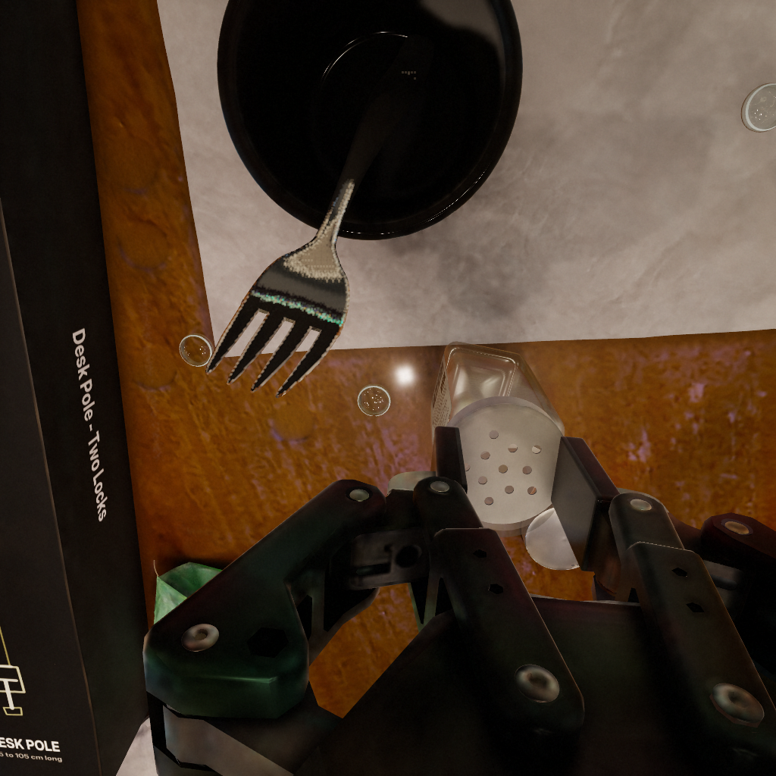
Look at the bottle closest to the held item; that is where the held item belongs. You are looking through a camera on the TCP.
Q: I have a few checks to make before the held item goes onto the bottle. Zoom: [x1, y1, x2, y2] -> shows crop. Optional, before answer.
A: [280, 250, 620, 590]
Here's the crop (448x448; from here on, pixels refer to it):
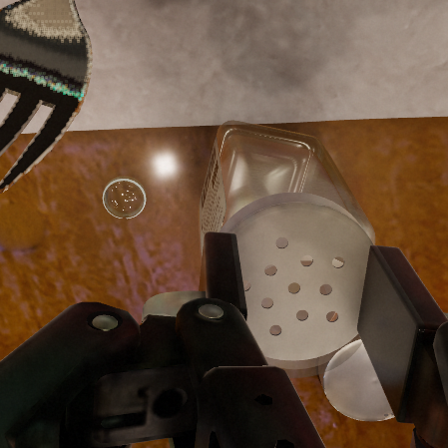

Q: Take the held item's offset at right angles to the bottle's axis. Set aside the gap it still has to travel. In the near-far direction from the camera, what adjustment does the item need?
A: Move it farther from the camera.

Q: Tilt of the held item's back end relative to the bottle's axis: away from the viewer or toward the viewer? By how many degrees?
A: toward, 5 degrees

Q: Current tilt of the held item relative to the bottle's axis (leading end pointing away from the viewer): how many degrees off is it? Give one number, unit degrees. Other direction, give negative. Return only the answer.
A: 5

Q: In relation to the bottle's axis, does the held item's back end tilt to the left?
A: no

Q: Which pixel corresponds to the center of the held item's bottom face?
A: x=289, y=270

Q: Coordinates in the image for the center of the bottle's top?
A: x=297, y=316

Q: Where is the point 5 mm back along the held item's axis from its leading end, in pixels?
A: x=292, y=278

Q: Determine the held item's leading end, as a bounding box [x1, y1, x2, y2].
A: [207, 191, 373, 344]

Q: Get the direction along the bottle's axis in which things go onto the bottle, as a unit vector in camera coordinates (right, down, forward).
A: [0.05, -0.35, 0.93]

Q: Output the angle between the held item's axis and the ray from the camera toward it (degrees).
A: 24 degrees

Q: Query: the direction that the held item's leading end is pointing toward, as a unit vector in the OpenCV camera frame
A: [0.05, -0.27, 0.96]

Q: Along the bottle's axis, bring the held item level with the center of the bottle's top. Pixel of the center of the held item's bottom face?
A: x=288, y=265
